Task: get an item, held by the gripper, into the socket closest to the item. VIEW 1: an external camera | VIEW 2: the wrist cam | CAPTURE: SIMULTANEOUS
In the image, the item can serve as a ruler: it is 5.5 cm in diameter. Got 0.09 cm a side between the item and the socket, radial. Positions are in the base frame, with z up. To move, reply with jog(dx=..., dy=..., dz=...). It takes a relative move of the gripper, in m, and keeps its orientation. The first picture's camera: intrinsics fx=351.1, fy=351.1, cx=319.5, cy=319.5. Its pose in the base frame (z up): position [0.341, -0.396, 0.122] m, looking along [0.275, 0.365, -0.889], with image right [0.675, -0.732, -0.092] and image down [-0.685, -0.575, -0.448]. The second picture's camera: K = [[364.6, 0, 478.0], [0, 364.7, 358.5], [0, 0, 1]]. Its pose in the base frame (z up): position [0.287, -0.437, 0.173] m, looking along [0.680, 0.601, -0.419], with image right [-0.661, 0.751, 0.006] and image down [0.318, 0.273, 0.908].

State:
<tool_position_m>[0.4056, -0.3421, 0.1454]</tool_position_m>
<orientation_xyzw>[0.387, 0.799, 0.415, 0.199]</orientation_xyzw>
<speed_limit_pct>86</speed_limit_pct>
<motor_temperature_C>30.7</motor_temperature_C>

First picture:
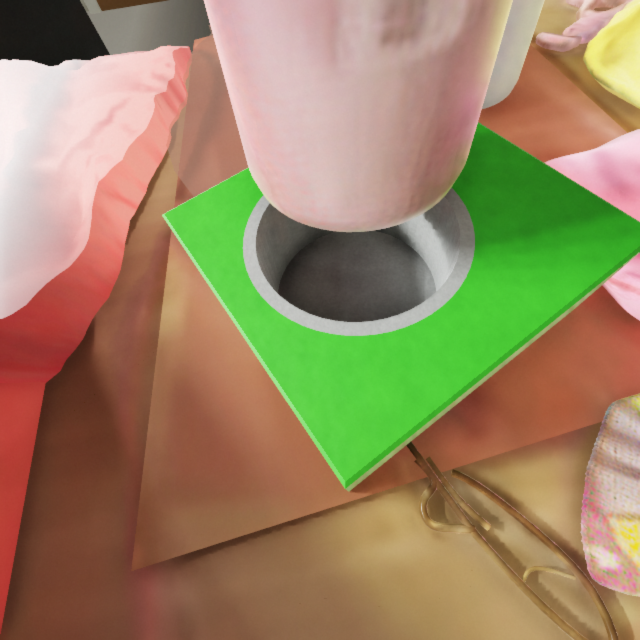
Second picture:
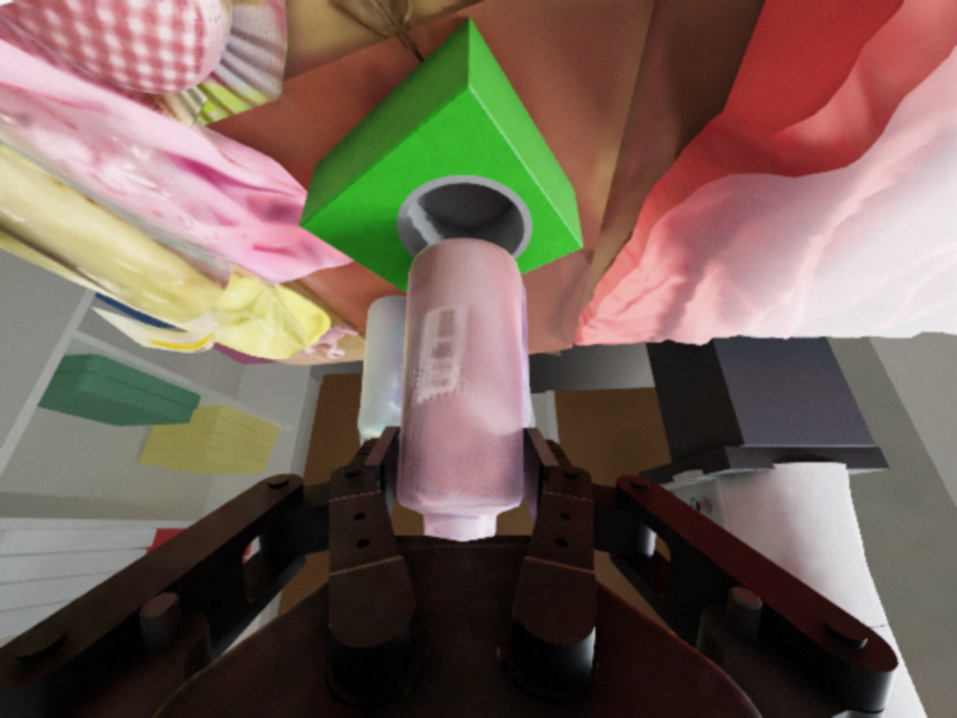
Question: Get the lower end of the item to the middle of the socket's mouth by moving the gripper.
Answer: jog(dx=-0.0102, dy=-0.0087, dz=-0.0130)
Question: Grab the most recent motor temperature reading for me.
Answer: 30.7 C
